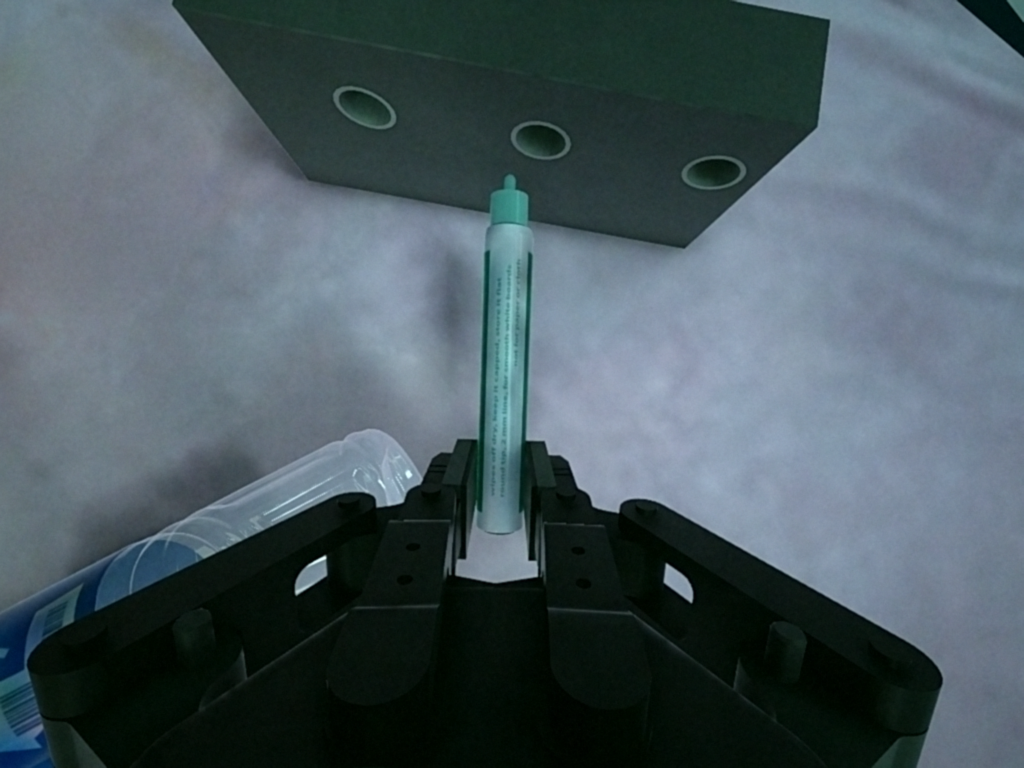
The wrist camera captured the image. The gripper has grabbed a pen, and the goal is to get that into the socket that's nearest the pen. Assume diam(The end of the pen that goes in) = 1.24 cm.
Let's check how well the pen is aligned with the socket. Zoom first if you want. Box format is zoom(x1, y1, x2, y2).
zoom(400, 90, 650, 340)
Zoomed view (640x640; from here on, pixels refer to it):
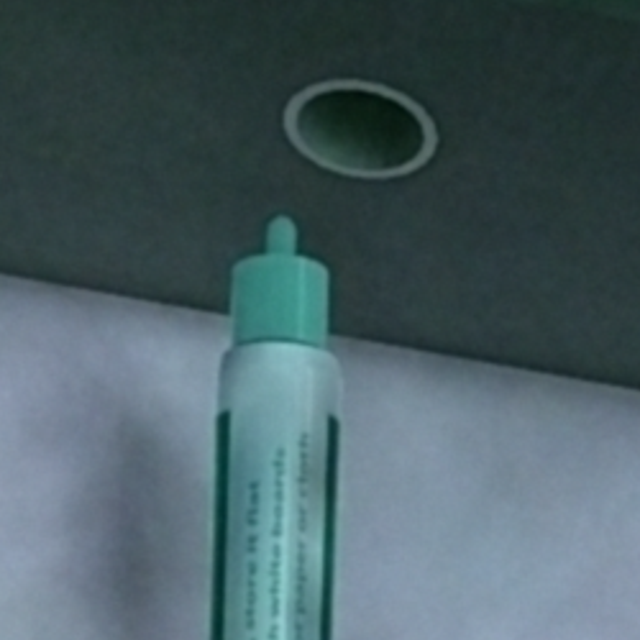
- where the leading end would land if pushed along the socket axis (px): (299, 121)
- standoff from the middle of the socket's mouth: 13.3 mm
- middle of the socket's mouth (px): (359, 132)
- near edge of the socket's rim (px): (369, 90)
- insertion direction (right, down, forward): [0.17, -0.98, 0.09]
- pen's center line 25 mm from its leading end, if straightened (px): (249, 400)
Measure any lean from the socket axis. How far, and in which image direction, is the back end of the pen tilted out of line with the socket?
8° to the right
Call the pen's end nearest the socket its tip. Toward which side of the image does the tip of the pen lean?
Left
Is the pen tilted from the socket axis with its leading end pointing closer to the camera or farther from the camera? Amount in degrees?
5 deg closer
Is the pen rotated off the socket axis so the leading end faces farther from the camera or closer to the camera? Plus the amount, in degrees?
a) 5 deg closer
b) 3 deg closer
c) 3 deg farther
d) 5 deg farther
a
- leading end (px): (282, 217)
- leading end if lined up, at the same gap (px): (343, 227)
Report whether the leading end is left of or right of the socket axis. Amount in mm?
8.0 mm left
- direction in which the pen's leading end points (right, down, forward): [0.03, -1.00, -0.01]
